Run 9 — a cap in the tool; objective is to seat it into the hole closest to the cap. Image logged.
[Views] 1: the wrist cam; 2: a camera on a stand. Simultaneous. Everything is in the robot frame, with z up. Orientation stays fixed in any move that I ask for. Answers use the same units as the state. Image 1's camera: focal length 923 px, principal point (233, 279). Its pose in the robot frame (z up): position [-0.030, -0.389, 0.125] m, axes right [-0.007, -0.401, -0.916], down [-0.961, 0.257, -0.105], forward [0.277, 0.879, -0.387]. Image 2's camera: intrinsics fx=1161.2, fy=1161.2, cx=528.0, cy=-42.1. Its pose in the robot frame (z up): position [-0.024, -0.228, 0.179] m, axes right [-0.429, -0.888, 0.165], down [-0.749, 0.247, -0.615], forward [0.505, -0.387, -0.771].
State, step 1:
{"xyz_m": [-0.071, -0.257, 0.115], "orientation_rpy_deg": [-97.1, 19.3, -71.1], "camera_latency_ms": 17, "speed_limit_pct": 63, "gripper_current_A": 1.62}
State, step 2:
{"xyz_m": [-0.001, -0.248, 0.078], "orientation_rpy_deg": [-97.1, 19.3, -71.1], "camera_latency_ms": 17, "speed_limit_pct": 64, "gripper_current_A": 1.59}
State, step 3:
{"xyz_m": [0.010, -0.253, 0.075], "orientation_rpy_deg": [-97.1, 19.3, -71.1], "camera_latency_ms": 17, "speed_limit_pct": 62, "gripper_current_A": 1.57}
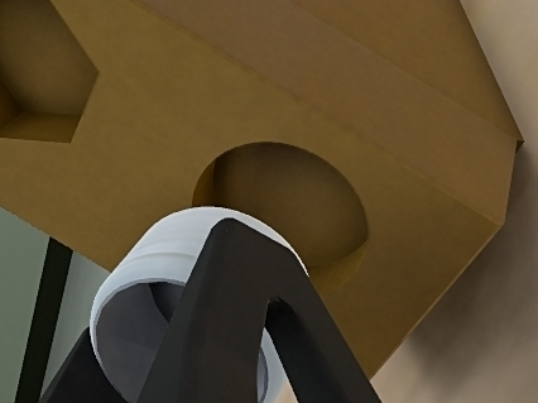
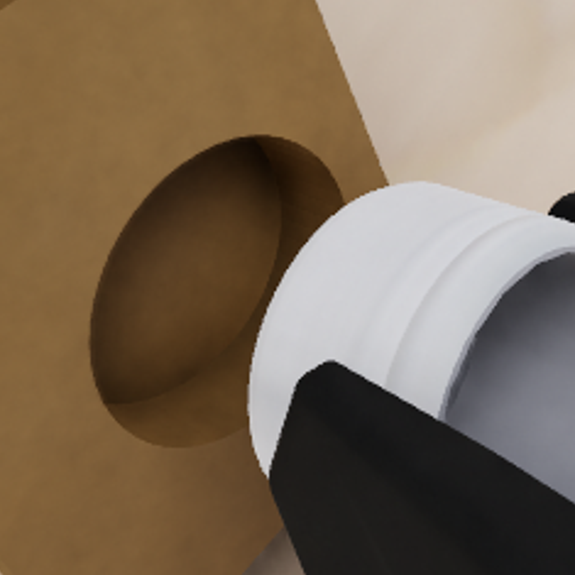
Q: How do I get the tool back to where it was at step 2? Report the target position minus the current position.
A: [-0.011, 0.005, 0.003]
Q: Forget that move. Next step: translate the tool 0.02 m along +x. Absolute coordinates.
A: [0.030, -0.253, 0.075]
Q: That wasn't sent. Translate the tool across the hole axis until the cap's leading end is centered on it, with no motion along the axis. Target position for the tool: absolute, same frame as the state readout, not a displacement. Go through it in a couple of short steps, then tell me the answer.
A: Now at [0.010, -0.253, 0.075]
Move by [-0.001, -0.001, -0.002]
x: 0.010 - 0.001 = 0.009
y: -0.253 - 0.001 = -0.254
z: 0.075 - 0.002 = 0.073
=> [0.009, -0.254, 0.073]
